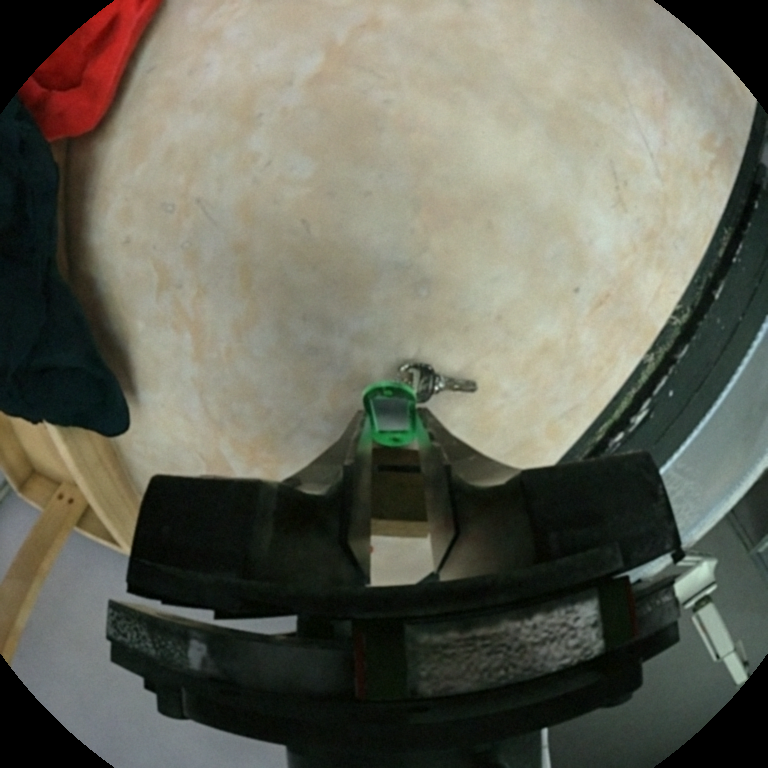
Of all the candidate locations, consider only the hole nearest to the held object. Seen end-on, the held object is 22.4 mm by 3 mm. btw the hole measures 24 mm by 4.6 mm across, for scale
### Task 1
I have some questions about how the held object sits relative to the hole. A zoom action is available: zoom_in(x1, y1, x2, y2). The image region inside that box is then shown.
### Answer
zoom_in(330, 380, 490, 540)
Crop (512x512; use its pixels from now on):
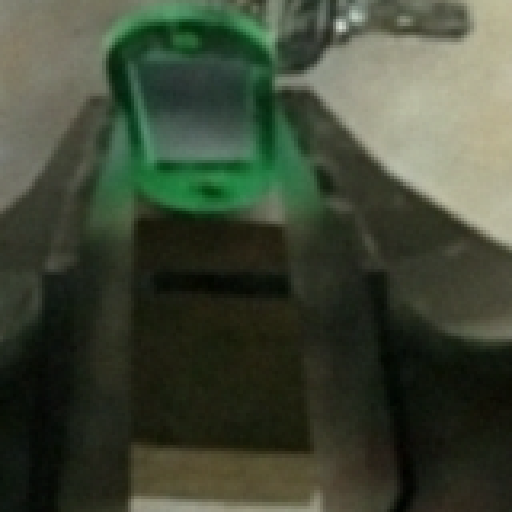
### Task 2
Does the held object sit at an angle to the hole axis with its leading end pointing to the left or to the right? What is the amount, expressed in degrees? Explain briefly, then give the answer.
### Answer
Leading end at [209, 204]
30 mm back along its center line: [194, 99]
If it were straight, that would be at [200, 97]
The difference has a component of 6.4 px to the left
At about 7.43 px/mm, that's 6.4 / 7.43 = 0.9 mm
Its back end leans asin(0.9 / 30) = 2° that way, so its leading end points to the right
Answer: 2 deg right
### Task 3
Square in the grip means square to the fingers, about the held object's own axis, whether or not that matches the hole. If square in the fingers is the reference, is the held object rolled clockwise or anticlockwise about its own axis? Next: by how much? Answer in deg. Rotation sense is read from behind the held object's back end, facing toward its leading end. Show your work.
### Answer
Across its leading end, its midline runs from [176, 204] to [242, 204]
Square in the fingers, that would run from [176, 207] to [242, 201]
So it's rolled about 5° clockwise
Answer: 5 deg clockwise
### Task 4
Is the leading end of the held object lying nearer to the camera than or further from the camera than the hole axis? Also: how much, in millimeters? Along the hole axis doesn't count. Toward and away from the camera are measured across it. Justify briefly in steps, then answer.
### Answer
Leading end at [209, 204], hole at [220, 283]
Gap along the axis ≈ 11.7 mm
Pushed straight in, it lands at [212, 237]
Its miss has a component of 46.6 px further from the camera
Scale that way ≈ 5.37 px/mm
Offset = 46.6 / 5.37 = 8.7 mm
Answer: 8.7 mm further
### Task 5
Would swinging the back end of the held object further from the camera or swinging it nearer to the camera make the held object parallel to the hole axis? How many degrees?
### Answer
1 deg further
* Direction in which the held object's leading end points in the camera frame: [0.10, 0.63, 0.77]
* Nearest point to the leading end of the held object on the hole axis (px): [218, 252]
